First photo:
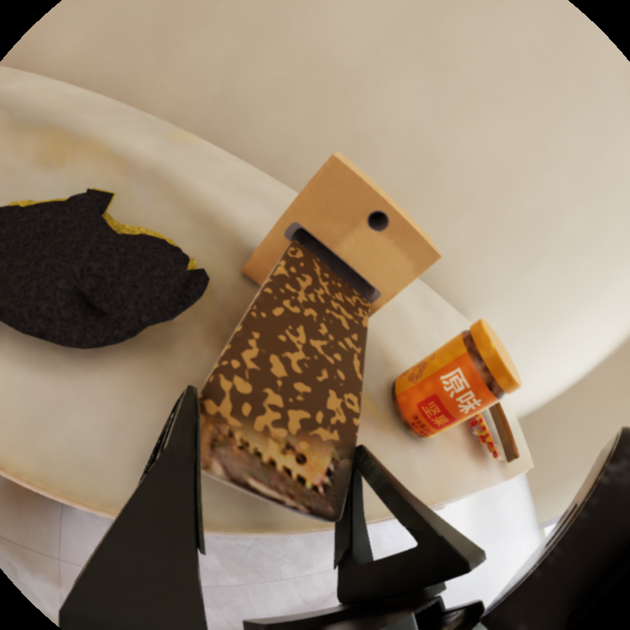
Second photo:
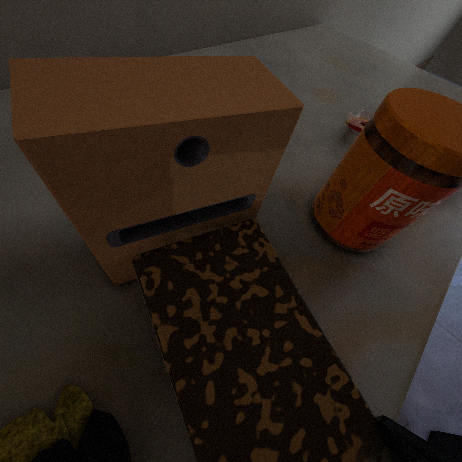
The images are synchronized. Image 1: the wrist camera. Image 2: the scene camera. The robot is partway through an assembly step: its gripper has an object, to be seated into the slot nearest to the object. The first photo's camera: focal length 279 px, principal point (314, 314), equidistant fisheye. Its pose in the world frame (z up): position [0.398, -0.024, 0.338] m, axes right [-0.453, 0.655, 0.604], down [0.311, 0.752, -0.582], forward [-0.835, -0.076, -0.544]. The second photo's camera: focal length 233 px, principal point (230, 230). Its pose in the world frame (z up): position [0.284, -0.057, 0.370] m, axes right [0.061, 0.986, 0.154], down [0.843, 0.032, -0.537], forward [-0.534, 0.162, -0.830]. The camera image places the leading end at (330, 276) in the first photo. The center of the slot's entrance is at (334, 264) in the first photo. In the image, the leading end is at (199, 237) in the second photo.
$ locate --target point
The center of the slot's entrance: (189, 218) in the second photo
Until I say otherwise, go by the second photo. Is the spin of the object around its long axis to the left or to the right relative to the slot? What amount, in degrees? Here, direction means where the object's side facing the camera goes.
Right, 2.1 degrees

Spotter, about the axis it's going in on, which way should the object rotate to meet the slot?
Counterclockwise

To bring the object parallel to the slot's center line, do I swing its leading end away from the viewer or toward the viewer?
Away

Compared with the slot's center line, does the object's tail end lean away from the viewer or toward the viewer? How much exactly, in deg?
Away, 4.5 degrees

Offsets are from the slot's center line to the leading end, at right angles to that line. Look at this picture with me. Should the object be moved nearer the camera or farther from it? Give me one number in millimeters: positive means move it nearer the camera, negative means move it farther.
+4.2 mm

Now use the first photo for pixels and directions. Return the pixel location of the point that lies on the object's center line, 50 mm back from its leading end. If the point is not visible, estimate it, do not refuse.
(317, 319)

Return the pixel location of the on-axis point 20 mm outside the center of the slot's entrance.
(331, 276)

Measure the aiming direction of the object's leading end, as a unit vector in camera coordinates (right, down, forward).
[0.20, -0.63, 0.75]

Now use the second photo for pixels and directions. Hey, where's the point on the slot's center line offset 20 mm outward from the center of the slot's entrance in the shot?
(202, 245)

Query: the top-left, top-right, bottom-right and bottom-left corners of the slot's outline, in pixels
(116, 231), (249, 195), (244, 209), (122, 244)

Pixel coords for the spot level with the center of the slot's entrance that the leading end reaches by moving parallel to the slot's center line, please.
(191, 221)

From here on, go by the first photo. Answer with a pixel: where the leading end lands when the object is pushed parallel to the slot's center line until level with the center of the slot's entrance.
(332, 269)
